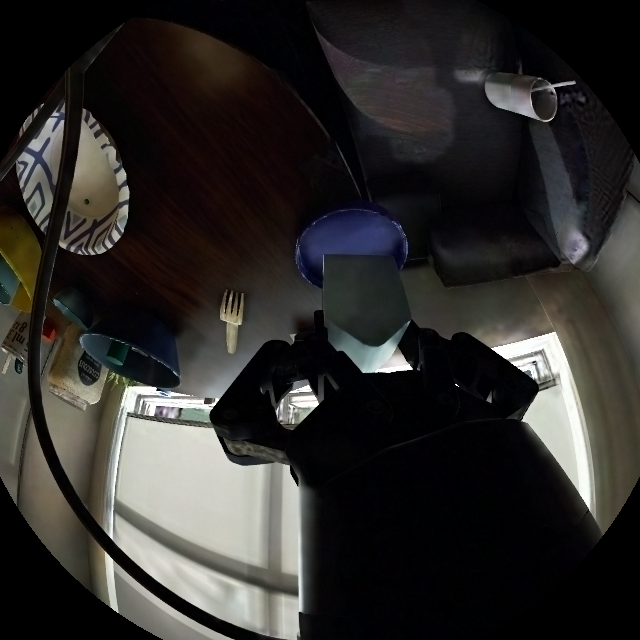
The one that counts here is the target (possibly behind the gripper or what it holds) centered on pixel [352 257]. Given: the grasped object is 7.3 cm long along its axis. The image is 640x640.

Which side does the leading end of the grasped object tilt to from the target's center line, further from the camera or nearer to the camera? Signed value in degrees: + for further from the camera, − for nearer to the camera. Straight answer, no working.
0

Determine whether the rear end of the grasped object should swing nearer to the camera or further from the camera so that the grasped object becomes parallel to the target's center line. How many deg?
0°

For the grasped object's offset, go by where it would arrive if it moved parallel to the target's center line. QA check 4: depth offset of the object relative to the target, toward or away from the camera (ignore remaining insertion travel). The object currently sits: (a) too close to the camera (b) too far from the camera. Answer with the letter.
b

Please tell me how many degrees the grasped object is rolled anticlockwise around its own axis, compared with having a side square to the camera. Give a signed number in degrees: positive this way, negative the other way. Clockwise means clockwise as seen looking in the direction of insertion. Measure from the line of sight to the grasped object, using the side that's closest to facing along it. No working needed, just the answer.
-13

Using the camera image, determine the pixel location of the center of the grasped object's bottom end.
(355, 279)

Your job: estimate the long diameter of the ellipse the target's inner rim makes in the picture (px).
109 px

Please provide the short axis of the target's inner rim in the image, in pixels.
83 px

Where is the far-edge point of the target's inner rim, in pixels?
(357, 293)

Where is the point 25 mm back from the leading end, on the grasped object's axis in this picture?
(359, 304)

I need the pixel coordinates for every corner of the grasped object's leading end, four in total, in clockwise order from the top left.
(322, 253), (394, 255), (380, 300), (321, 300)

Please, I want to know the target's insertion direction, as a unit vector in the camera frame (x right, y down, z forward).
[0.01, -0.82, 0.58]

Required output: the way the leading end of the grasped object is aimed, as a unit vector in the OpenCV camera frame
[-0.02, -0.82, 0.57]

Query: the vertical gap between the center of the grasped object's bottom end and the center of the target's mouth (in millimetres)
21.7 mm

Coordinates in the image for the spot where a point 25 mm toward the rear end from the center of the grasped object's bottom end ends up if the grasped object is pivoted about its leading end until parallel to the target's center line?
(358, 304)

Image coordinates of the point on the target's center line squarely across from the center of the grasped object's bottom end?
(354, 275)

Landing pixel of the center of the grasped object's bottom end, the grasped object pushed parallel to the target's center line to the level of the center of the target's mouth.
(352, 260)
